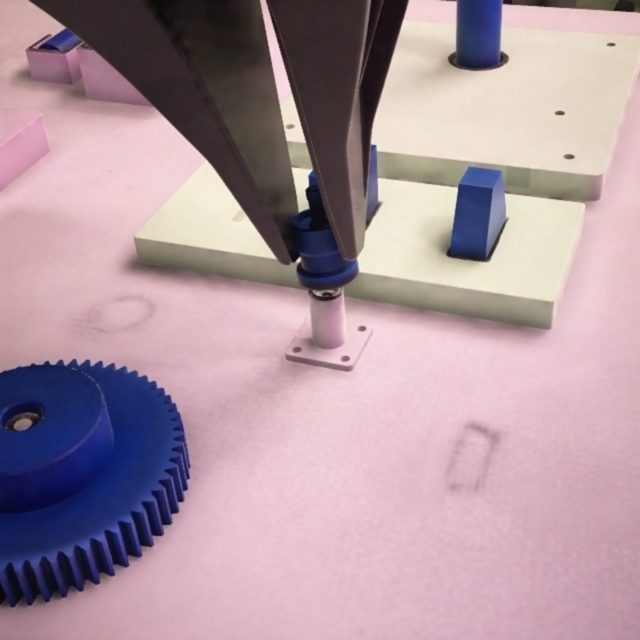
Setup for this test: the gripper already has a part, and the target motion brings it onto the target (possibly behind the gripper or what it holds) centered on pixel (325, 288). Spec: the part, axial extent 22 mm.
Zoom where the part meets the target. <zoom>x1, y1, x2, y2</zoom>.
<zoom>220, 150, 450, 380</zoom>
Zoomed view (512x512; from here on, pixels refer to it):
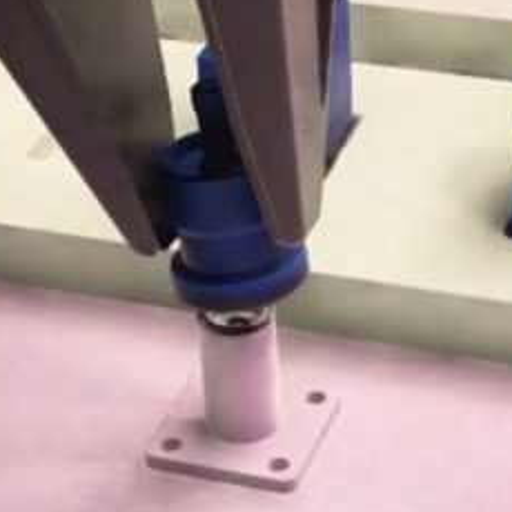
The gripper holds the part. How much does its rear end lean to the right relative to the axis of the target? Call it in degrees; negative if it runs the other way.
-5
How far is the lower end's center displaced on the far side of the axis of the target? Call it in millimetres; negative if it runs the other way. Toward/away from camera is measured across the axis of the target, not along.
-4
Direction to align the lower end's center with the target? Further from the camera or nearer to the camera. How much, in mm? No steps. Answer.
Further, 4 mm
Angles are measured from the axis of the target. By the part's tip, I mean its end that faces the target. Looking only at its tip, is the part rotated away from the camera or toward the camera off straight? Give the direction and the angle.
Toward the camera, 8°
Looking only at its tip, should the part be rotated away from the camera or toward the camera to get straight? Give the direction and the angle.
Away from the camera, 8°
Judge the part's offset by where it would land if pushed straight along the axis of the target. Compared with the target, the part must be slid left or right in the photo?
Left
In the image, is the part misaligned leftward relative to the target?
No
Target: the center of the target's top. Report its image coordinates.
(235, 309)
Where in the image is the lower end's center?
(241, 281)
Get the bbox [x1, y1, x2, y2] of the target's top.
[196, 286, 274, 332]
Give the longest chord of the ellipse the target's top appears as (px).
79 px
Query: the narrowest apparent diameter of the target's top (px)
45 px
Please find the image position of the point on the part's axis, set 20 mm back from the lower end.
(210, 102)
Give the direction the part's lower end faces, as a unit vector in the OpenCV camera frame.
[0.16, 0.86, 0.48]
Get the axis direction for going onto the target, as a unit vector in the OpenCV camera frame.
[0.07, 0.80, 0.59]
